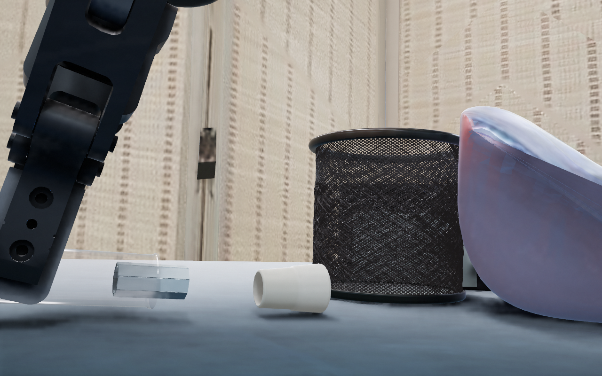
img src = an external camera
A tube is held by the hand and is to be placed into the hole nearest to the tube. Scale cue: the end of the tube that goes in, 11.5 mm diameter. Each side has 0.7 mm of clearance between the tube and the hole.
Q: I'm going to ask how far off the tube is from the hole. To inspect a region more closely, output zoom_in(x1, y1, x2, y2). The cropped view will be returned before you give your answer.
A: zoom_in(30, 116, 290, 376)
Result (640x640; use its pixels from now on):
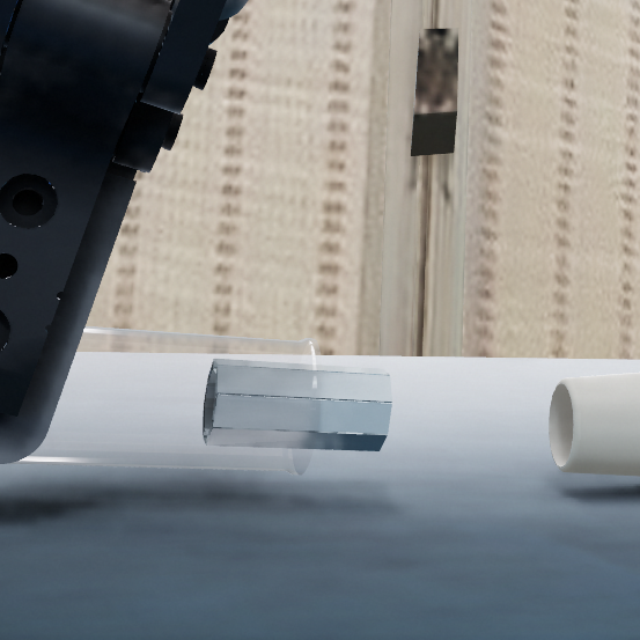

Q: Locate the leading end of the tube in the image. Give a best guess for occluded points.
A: [381, 409]

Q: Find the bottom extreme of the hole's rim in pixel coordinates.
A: [560, 467]

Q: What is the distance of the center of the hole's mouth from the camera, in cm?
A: 20.9 cm

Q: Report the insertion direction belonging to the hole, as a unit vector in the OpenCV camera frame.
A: [0.93, 0.06, 0.37]

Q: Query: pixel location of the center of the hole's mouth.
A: [561, 424]

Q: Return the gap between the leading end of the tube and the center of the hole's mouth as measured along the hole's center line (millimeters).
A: 28 mm

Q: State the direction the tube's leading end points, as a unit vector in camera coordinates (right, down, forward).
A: [0.89, 0.13, 0.44]

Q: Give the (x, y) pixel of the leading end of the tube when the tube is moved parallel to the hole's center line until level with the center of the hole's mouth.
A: [562, 408]

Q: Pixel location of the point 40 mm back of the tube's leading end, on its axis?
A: [90, 395]

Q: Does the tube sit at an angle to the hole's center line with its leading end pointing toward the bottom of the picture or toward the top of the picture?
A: Down

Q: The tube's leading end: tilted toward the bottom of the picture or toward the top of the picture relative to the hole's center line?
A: Down

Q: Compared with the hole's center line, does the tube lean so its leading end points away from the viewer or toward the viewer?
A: Away

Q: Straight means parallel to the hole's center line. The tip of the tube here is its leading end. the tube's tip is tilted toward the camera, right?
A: no

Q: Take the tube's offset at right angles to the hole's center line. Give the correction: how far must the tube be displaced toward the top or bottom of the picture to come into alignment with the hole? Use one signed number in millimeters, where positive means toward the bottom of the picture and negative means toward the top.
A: +3 mm

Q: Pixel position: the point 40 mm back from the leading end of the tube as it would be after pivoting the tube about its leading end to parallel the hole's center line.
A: [88, 411]
